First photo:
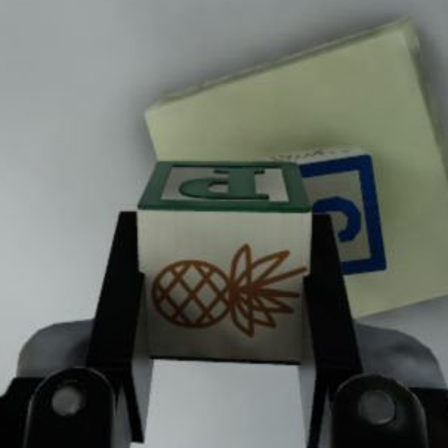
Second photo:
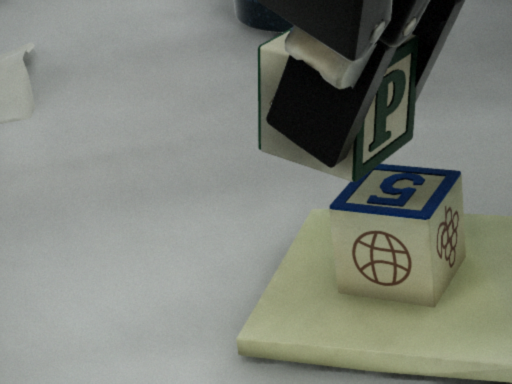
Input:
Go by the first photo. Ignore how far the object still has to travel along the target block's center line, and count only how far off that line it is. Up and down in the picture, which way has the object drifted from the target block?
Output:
Up
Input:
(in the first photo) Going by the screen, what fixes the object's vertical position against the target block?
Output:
Bring it lower
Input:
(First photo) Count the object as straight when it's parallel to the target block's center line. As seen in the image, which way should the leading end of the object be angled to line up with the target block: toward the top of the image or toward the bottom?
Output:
bottom
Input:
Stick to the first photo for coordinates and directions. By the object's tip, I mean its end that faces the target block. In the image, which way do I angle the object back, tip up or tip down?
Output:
Tip down
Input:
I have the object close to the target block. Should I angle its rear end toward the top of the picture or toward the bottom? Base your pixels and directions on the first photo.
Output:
Top
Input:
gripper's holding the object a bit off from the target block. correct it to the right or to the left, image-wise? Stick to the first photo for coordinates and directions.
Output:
to the right
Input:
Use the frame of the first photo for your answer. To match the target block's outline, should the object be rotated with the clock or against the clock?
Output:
against
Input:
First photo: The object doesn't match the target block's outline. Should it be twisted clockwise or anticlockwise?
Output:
anticlockwise
